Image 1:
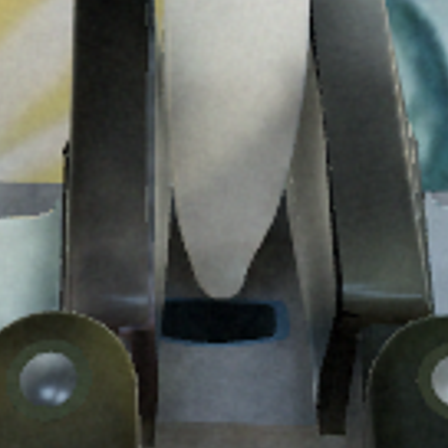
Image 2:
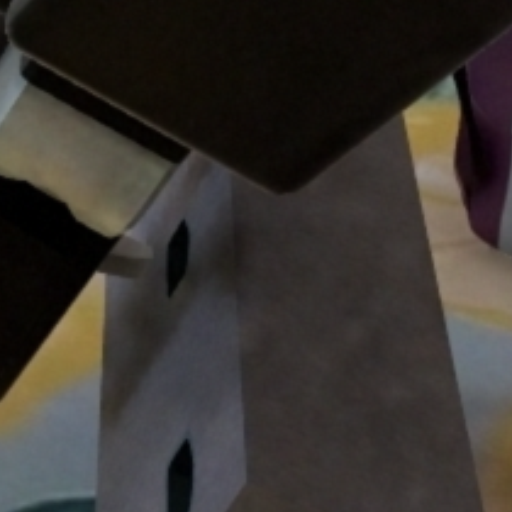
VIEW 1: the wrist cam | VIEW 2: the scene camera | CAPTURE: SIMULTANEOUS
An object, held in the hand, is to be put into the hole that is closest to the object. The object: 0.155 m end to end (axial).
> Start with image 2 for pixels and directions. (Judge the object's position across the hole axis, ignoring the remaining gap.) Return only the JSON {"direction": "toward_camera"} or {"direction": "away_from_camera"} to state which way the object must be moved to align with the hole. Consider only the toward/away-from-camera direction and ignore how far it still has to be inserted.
{"direction": "toward_camera"}
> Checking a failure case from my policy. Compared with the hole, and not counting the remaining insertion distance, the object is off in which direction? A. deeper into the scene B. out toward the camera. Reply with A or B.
A
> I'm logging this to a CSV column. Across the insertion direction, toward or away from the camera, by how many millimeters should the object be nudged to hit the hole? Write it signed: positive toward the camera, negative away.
1.6
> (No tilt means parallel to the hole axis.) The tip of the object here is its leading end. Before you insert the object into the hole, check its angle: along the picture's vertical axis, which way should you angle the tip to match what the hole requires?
Down
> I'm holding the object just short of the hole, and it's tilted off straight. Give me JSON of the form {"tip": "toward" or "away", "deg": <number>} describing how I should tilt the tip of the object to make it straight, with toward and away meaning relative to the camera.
{"tip": "away", "deg": 3}
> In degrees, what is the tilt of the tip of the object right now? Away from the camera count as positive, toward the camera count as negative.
-3°
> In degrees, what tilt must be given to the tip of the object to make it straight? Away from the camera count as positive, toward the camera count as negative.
+3°
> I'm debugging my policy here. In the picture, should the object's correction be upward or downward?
Upward
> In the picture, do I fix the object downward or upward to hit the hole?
Fix it upward in the picture.
